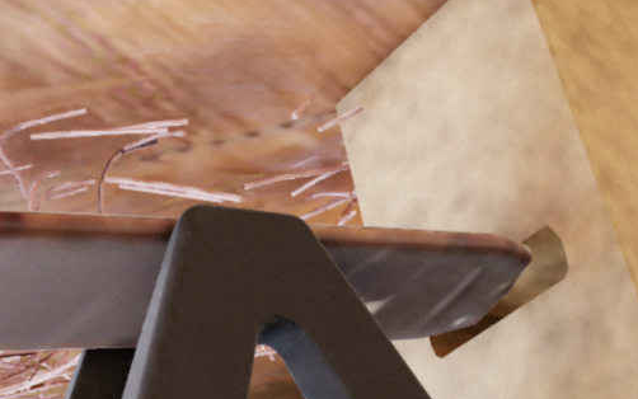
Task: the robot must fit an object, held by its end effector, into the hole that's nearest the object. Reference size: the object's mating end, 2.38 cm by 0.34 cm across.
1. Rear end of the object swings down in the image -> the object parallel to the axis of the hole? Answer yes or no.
No

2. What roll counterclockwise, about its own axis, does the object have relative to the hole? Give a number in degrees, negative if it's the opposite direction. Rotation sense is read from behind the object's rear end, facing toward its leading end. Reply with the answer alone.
6

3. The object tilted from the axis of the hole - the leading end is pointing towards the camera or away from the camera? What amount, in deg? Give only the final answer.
Towards, 3 degrees

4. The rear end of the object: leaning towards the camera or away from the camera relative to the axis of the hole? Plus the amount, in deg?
Away, 3 degrees

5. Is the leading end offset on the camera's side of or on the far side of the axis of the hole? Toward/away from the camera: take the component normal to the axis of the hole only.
Camera's side

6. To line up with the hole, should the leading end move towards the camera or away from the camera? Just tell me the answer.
Away
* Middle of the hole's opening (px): (492, 293)
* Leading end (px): (501, 289)
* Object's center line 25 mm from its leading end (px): (350, 288)
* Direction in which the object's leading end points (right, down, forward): [0.82, 0.08, 0.56]
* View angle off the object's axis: 49 degrees
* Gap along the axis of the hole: 0.2 cm
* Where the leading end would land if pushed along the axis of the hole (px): (510, 291)
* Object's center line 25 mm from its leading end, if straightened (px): (358, 269)
